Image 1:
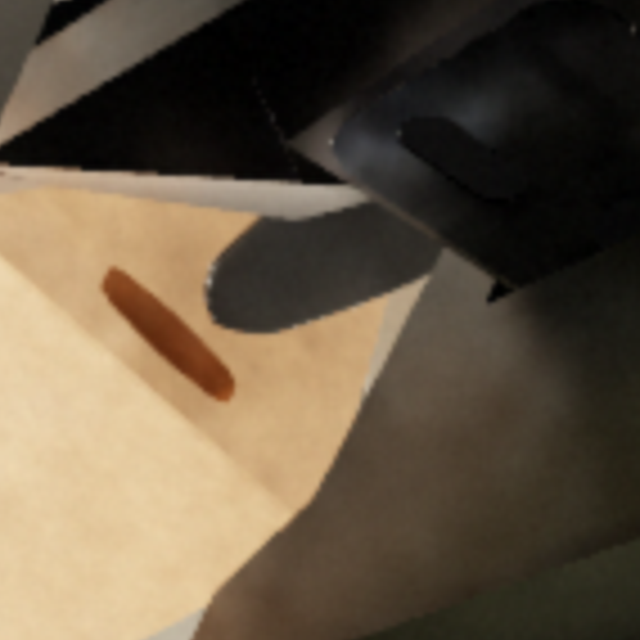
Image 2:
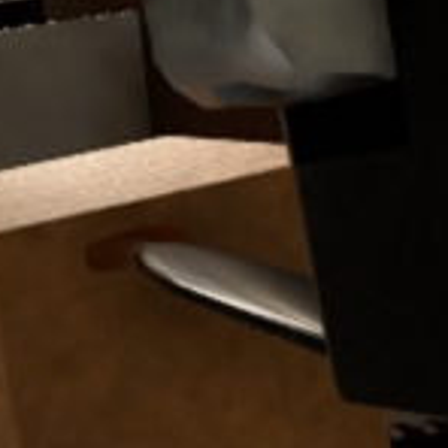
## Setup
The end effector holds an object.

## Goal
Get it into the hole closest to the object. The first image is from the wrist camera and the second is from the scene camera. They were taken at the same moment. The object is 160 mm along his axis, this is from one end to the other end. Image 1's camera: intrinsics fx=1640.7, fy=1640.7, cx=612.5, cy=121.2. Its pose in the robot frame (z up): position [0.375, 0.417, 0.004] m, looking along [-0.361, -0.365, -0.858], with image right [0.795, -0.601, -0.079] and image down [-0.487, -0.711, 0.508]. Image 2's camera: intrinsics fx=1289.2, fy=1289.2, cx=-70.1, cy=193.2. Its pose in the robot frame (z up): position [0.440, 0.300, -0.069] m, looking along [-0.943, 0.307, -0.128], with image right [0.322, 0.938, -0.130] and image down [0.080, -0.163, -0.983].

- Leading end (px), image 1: [216, 313]
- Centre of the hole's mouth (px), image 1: [170, 336]
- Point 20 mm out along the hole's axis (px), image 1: [346, 224]
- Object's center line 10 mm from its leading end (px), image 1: [308, 258]
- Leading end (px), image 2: [151, 253]
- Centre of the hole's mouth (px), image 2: [136, 248]
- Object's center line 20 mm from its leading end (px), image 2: [230, 281]
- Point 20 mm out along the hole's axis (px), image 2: [215, 268]
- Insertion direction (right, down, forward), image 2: [-0.32, -0.08, 0.94]
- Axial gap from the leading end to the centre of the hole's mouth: 5.0 mm
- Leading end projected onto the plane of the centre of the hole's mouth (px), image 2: [133, 248]
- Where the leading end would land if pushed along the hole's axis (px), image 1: [173, 339]
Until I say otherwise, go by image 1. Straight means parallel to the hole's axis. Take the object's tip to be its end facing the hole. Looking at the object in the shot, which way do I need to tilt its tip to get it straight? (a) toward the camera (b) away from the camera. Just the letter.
b
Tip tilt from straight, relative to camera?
3° toward the camera.
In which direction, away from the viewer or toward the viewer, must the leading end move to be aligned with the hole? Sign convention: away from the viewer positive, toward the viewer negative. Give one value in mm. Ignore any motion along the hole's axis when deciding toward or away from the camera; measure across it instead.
-0.1
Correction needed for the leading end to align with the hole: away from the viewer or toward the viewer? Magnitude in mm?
0.1 mm toward
